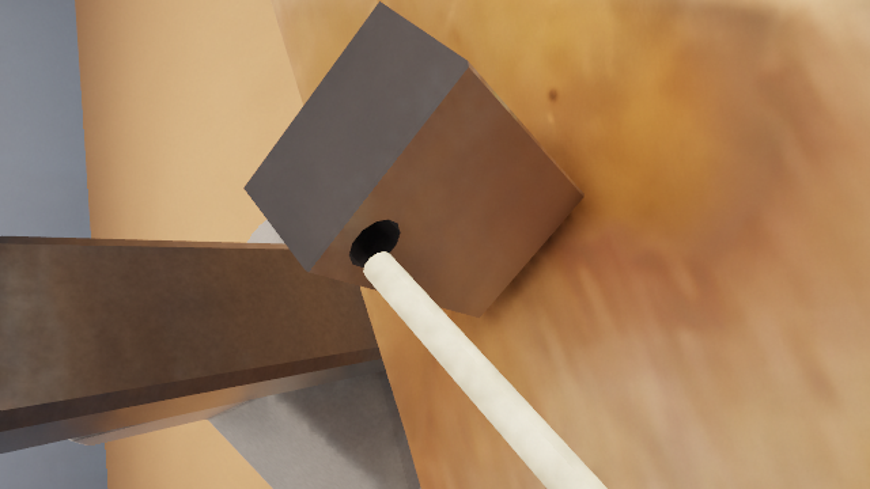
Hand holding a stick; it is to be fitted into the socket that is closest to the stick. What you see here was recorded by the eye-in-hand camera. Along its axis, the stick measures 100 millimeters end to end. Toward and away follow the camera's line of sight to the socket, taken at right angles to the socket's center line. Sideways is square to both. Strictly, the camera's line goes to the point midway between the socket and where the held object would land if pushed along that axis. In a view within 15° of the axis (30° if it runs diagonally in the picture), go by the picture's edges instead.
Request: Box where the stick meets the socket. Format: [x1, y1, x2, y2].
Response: [220, 180, 500, 460]
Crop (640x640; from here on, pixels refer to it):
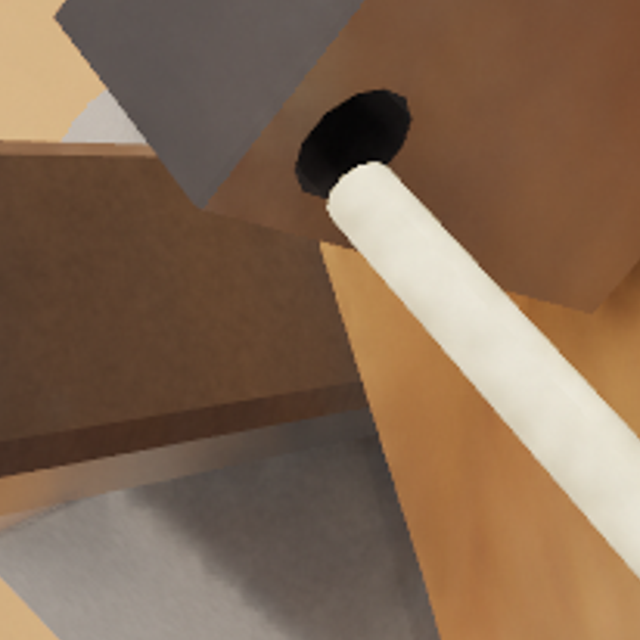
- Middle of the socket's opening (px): (354, 144)
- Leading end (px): (359, 192)
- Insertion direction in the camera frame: [-0.60, -0.61, 0.52]
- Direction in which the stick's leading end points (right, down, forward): [-0.60, -0.59, 0.54]
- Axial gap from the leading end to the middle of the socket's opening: 4.8 mm
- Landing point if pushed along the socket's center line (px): (319, 146)

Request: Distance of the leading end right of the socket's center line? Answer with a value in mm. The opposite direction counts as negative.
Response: -1.8

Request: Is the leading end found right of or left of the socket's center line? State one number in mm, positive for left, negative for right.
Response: 1.8

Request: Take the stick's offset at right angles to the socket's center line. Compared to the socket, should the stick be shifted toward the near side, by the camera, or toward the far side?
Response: Toward the far side, 2.4 mm.

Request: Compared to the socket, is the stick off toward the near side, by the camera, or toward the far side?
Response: Toward the near side, 2.4 mm.
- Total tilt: 1 deg
